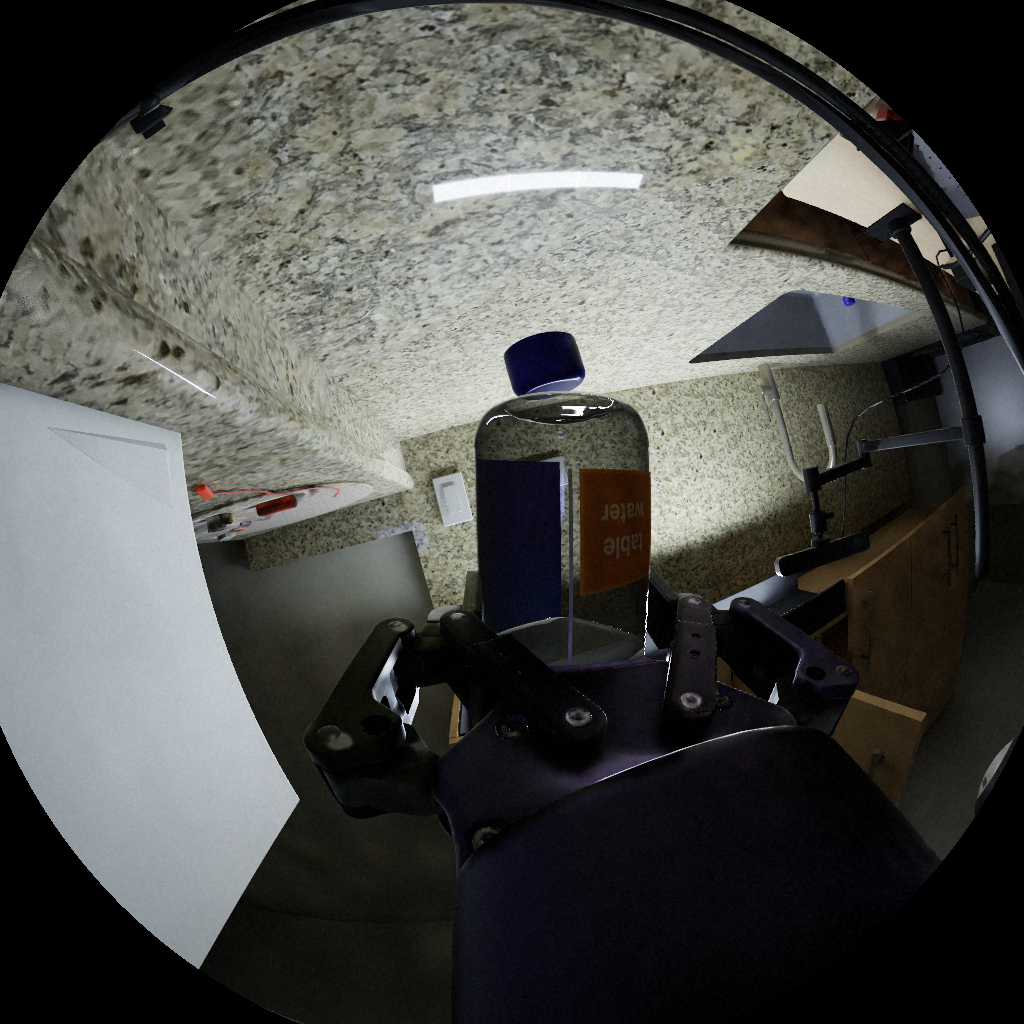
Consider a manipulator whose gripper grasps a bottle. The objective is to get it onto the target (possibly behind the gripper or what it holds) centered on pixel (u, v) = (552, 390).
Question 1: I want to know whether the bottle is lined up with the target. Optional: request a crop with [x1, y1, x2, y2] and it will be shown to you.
[410, 270, 760, 620]
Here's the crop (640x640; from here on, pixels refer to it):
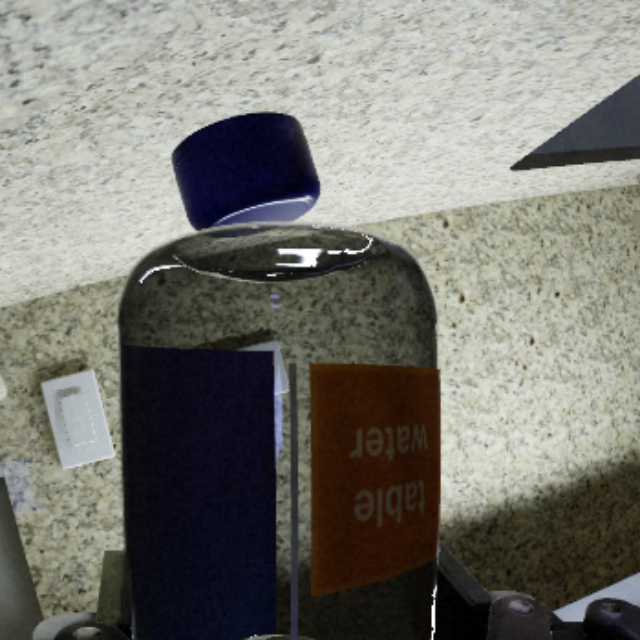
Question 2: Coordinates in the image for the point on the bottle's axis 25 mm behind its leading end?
(279, 362)
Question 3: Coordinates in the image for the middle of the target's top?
(259, 221)
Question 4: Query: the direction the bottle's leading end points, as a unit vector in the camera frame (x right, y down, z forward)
[-0.02, -1.00, -0.06]
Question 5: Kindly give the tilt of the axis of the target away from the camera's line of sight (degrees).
75
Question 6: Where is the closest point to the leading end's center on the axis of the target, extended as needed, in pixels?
(268, 250)
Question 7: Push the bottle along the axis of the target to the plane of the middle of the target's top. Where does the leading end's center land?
(267, 219)
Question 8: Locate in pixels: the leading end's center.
(275, 248)
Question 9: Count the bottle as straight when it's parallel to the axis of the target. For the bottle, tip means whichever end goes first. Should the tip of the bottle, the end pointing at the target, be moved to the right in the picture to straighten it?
No
